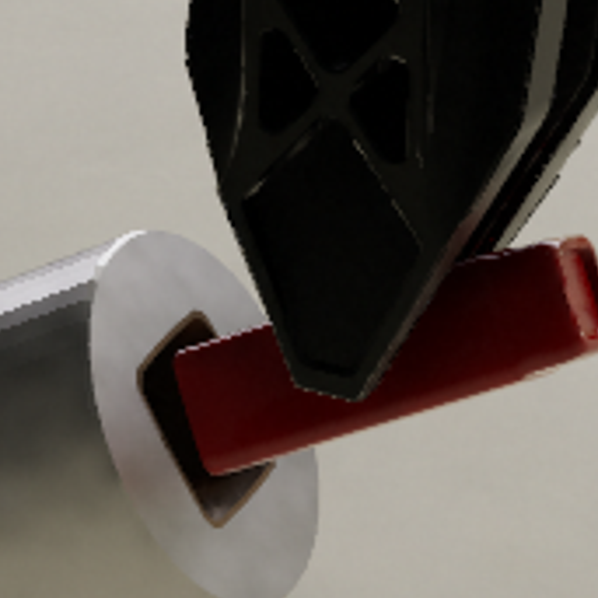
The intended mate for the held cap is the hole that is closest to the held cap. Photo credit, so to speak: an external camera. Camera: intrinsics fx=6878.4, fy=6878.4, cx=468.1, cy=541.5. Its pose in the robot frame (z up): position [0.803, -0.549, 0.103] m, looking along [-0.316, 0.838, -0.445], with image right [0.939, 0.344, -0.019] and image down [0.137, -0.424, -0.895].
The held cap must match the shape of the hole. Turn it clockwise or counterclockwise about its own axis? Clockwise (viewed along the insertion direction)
Counterclockwise

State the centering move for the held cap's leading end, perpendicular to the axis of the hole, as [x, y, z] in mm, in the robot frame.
[1.0, 6.1, -2.0]

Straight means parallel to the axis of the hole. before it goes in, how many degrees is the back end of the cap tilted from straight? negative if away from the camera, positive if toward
-5.0°

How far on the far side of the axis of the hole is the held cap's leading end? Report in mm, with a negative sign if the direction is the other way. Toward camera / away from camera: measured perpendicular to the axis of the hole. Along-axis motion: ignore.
-6.5

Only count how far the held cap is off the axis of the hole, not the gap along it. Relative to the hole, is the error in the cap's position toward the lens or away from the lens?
Toward the lens

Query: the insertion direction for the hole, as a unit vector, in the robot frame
[-0.89, 0.00, -0.45]

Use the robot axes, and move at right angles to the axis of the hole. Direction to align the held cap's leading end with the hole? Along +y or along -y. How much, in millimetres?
+y, 6.1 mm
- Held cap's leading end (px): (214, 409)
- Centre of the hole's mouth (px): (206, 418)
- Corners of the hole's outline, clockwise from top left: (200, 307), (277, 457), (213, 530), (133, 378)
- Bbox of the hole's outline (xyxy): [133, 307, 277, 530]
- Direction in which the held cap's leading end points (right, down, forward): [-0.88, 0.26, 0.40]
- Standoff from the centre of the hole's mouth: 4.8 mm
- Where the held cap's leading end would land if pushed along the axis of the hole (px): (167, 425)
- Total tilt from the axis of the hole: 5.4°
